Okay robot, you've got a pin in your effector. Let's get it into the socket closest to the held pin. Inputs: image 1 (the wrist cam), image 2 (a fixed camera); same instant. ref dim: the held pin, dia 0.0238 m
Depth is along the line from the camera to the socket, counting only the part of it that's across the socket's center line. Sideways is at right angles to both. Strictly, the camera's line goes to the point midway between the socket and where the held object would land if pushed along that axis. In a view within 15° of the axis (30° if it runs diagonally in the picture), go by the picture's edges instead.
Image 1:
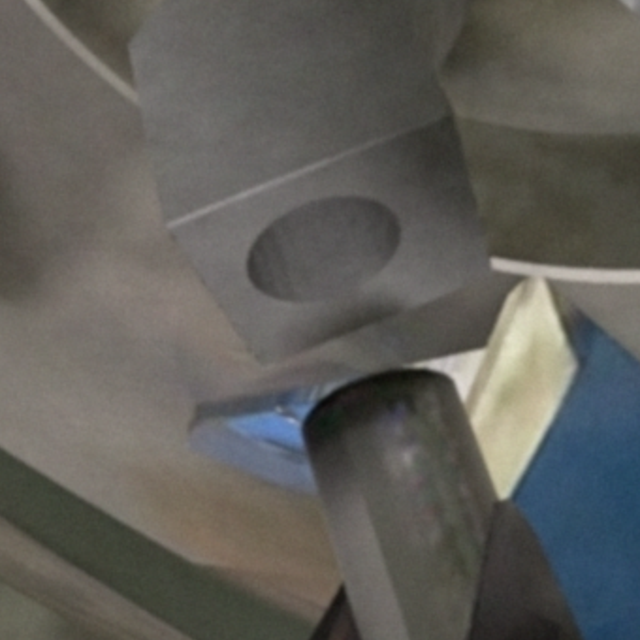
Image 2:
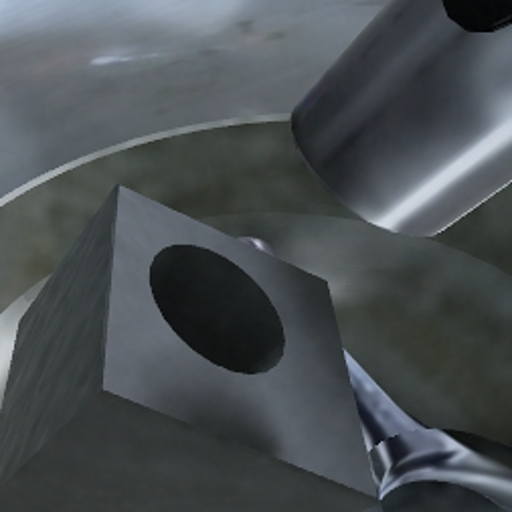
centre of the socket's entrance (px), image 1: (324,252)
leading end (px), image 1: (377,406)
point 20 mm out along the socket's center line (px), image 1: (359,350)
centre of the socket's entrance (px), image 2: (218,305)
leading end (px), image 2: (363,168)
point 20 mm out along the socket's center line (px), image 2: (307,223)
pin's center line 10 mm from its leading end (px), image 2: (432,107)
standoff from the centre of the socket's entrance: 30.1 mm
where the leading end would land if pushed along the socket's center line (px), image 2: (216,303)
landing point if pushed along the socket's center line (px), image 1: (322,251)

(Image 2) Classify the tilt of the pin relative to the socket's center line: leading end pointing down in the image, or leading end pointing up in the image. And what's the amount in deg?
1 degree up

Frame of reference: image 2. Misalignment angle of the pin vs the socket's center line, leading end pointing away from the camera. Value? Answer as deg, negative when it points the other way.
4

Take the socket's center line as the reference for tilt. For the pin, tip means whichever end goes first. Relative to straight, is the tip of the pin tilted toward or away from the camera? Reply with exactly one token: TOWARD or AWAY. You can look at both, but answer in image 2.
AWAY

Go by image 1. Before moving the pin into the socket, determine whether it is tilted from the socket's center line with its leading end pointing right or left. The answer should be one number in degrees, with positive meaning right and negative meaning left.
1
